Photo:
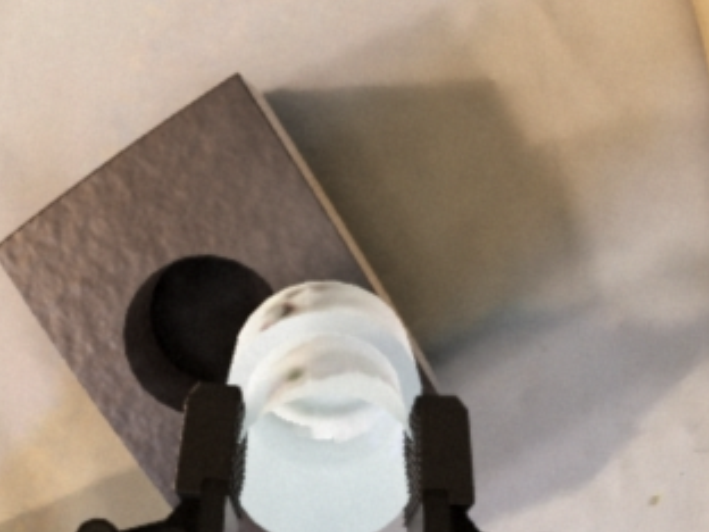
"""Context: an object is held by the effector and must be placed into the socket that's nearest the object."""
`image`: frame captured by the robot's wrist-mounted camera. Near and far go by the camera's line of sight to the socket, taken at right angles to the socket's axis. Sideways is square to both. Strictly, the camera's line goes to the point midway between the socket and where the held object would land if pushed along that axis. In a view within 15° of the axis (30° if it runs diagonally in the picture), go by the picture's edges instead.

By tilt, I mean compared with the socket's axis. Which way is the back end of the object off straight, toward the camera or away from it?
Away from the camera, by 8°.

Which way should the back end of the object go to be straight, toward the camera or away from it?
Toward the camera, by 8°.

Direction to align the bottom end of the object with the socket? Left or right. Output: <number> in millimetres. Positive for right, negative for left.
-26.8

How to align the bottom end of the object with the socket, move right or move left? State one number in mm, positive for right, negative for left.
-26.8

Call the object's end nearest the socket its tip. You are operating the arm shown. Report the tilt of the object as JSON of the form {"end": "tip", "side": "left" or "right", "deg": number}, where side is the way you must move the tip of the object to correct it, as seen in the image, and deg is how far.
{"end": "tip", "side": "right", "deg": 4}

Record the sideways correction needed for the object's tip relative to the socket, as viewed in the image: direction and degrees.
Right, 4°

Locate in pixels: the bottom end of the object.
[322, 359]

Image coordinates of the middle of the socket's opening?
[203, 338]

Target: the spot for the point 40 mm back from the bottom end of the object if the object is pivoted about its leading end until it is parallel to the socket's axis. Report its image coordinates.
[319, 428]

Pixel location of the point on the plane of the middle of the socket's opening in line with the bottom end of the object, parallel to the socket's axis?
[323, 347]
